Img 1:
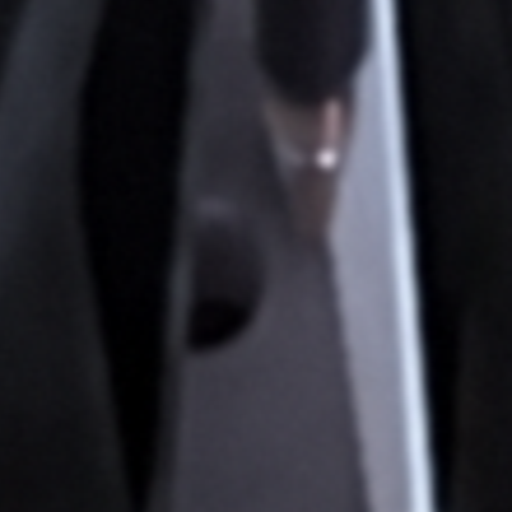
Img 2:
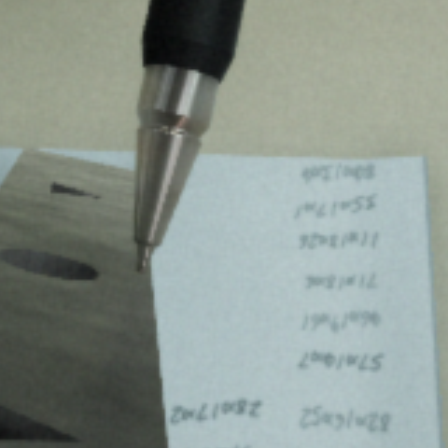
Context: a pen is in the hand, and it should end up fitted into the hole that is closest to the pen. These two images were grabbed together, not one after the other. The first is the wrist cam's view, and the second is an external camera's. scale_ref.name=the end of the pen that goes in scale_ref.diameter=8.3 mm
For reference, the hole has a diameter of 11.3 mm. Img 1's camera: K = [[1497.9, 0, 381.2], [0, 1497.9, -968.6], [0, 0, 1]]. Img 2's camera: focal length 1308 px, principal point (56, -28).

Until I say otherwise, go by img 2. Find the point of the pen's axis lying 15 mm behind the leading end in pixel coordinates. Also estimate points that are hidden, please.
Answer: (169, 136)
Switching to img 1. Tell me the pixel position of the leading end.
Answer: (315, 253)
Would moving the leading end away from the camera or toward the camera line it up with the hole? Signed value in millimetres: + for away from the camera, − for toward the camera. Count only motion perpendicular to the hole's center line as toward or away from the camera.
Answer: -0.1
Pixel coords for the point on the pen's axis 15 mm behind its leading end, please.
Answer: (313, 123)
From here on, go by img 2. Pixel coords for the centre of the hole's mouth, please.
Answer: (48, 264)
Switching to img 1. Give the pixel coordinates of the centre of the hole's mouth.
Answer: (204, 272)
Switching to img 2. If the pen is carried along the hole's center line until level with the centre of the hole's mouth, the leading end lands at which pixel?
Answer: (137, 285)
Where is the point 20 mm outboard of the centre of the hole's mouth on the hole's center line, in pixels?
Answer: (85, 83)
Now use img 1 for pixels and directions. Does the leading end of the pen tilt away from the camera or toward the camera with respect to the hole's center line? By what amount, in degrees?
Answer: 13° toward
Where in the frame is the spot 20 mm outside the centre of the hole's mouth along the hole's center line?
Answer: (198, 155)
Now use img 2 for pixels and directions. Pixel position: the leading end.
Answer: (140, 273)
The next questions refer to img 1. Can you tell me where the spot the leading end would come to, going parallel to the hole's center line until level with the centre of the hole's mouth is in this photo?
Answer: (315, 260)
